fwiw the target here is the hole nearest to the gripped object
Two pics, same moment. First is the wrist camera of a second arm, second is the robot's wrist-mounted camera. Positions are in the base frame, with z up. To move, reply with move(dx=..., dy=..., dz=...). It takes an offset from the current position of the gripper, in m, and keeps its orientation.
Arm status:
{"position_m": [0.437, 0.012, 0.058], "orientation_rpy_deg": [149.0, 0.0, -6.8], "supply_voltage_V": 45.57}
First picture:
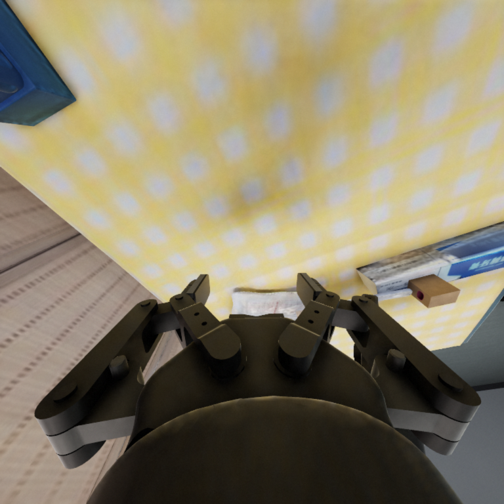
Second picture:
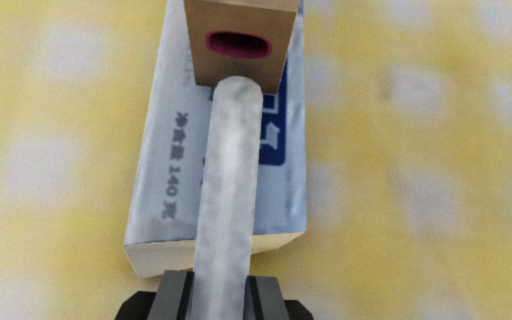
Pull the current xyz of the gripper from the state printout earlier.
[0.437, 0.012, 0.058]
